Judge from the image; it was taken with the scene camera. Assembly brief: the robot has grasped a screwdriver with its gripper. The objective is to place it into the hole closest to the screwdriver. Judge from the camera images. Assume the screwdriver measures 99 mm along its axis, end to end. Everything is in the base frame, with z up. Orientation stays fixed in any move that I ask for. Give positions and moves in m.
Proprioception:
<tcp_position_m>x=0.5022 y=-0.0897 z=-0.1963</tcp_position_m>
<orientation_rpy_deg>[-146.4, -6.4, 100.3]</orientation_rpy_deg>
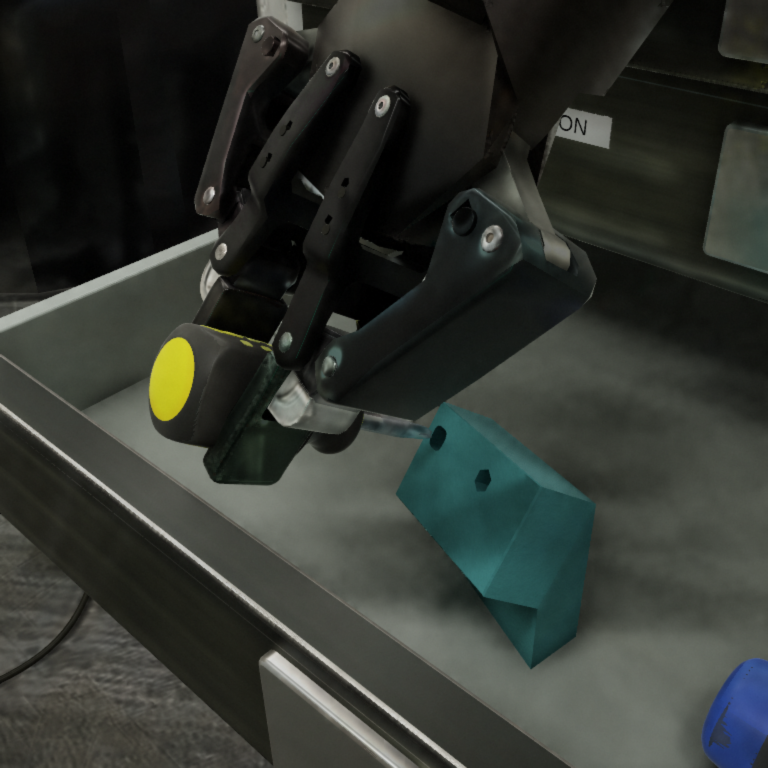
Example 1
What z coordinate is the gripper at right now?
-0.1963 m
